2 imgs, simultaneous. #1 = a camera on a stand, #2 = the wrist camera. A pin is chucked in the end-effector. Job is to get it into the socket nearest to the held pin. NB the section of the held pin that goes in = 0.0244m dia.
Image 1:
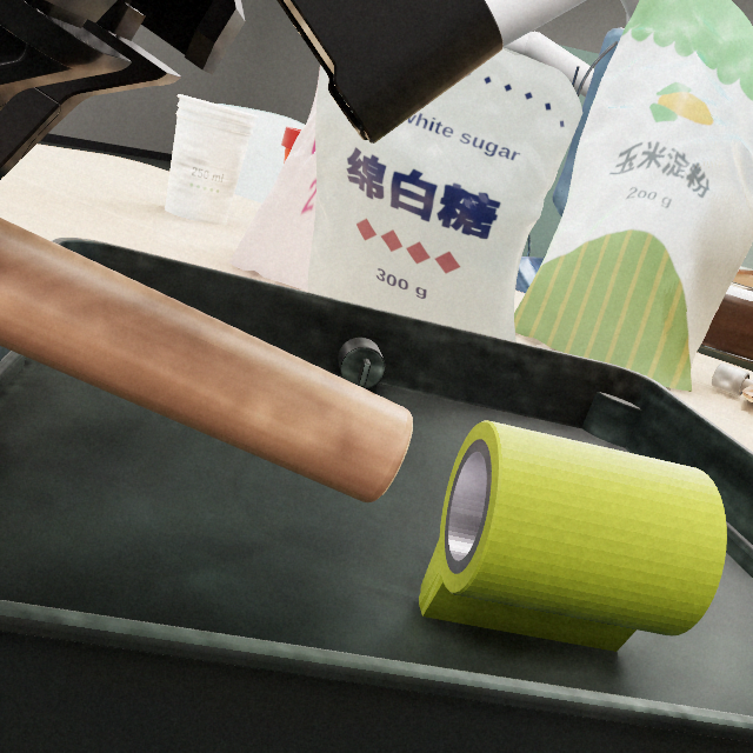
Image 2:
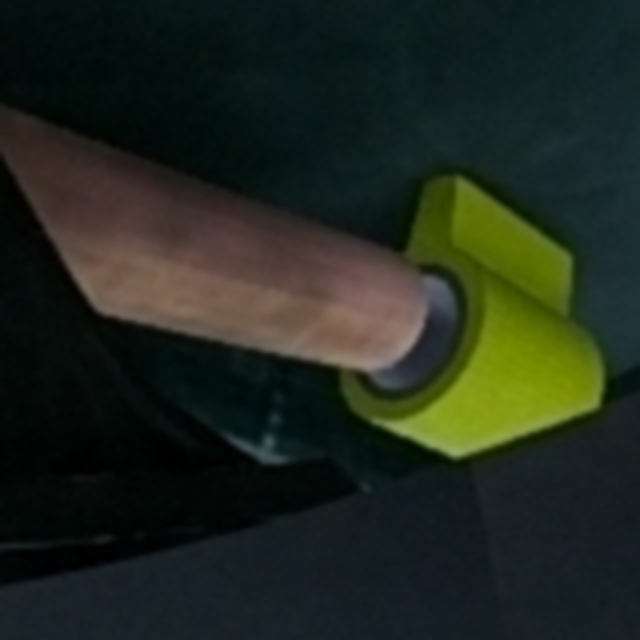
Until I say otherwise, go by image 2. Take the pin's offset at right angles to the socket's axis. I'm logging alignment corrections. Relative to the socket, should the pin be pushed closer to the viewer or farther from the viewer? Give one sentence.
It should be pushed farther from the viewer.
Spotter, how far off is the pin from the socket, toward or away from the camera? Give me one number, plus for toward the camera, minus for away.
+8.3 mm
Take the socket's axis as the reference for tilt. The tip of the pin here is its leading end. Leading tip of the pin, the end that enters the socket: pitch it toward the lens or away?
Toward the lens
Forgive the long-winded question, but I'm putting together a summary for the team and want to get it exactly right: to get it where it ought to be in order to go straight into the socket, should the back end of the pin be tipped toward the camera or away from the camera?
Away
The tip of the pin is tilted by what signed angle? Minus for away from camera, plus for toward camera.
-9.4°
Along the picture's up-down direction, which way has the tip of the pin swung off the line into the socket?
Upward
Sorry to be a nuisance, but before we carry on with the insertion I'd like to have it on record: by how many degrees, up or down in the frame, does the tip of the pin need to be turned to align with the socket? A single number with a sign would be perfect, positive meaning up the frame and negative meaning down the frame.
-7.5°
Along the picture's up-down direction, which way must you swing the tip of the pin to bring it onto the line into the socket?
Downward
